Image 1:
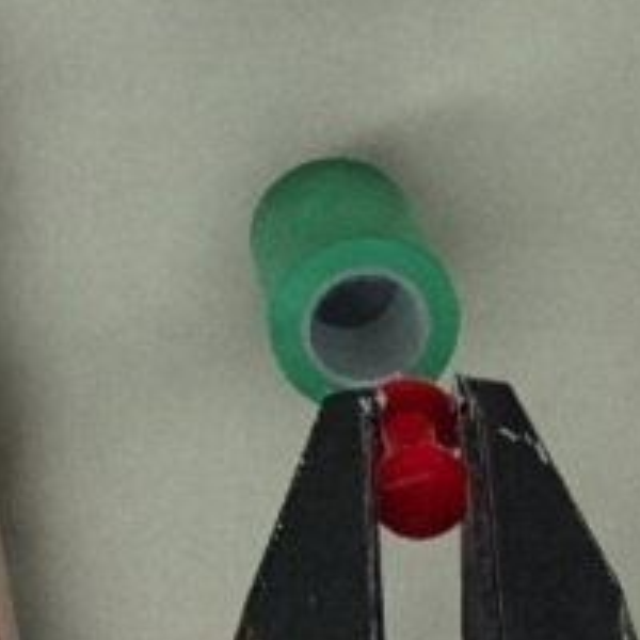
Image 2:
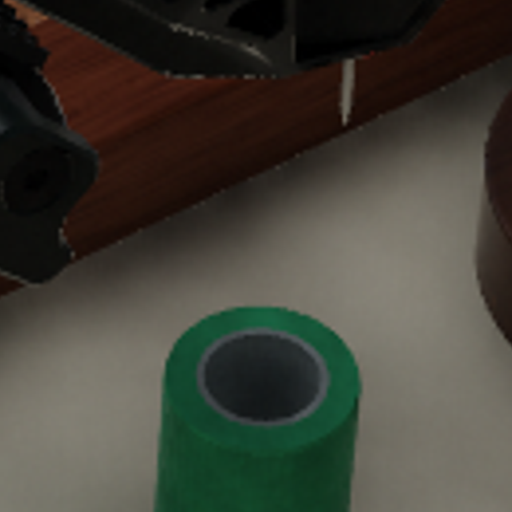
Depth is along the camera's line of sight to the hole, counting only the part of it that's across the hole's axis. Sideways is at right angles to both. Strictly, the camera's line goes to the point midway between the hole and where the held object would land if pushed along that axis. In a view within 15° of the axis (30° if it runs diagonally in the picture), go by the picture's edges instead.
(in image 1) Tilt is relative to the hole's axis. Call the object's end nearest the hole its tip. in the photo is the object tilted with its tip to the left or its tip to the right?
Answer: right
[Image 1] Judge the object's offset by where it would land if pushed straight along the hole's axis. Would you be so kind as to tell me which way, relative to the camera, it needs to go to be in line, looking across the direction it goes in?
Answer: Away from the camera
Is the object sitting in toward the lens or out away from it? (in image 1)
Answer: in
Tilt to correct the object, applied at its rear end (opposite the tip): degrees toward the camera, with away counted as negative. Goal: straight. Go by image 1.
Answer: -3°
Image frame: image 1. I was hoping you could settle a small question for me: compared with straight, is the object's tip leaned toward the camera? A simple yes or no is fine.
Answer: No
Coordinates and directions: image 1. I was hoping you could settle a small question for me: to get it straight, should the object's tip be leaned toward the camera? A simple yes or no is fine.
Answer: Yes
